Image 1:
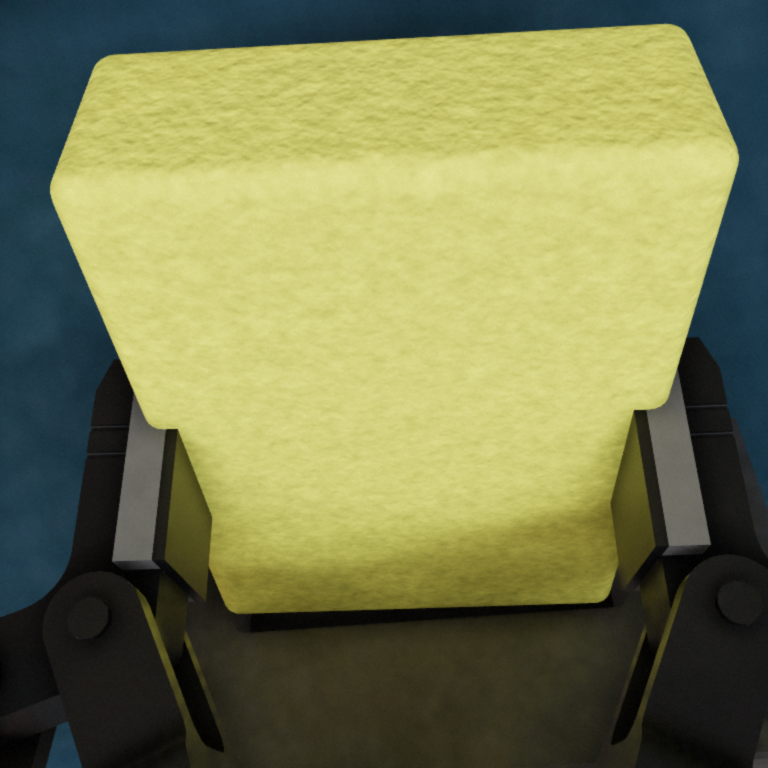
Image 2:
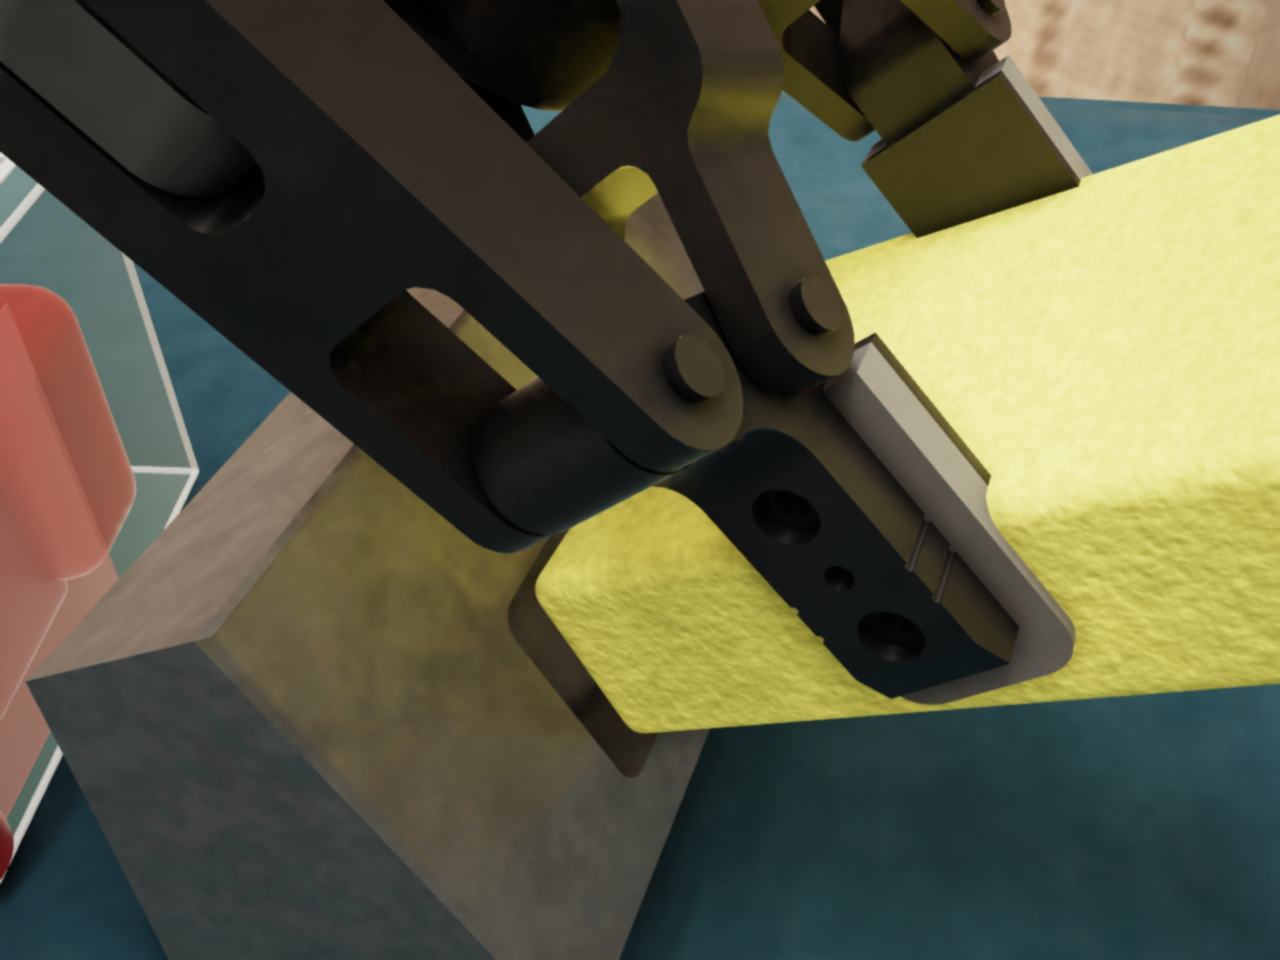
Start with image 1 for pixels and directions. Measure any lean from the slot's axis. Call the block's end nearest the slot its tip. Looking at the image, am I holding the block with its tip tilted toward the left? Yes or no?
Yes
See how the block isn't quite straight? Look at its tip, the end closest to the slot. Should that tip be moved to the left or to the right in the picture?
Right
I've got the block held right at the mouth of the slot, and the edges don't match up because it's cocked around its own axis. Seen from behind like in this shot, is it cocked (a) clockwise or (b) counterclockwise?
a
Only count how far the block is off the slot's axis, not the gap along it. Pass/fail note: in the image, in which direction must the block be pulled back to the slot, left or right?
Right
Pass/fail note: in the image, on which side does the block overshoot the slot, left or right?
Left
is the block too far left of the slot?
yes
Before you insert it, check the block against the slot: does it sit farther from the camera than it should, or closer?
Closer
